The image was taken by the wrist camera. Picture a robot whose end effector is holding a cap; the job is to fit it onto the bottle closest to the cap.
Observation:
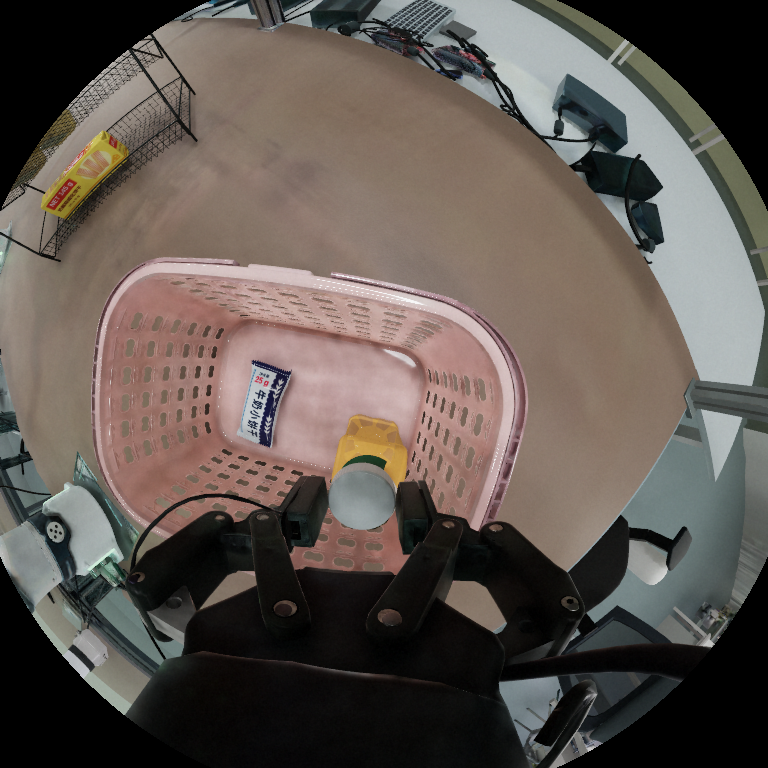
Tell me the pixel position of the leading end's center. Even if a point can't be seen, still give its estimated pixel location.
[362, 492]
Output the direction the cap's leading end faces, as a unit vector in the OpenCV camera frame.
[-0.02, -0.05, 1.00]
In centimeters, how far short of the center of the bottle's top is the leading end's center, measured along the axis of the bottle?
0.32 cm
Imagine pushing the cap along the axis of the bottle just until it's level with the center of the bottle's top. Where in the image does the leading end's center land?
[362, 490]
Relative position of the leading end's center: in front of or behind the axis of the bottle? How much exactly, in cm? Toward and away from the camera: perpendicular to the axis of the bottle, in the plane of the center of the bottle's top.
1.22 cm in front
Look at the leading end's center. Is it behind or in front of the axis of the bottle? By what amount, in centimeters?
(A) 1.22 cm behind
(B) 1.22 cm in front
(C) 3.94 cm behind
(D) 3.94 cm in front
B
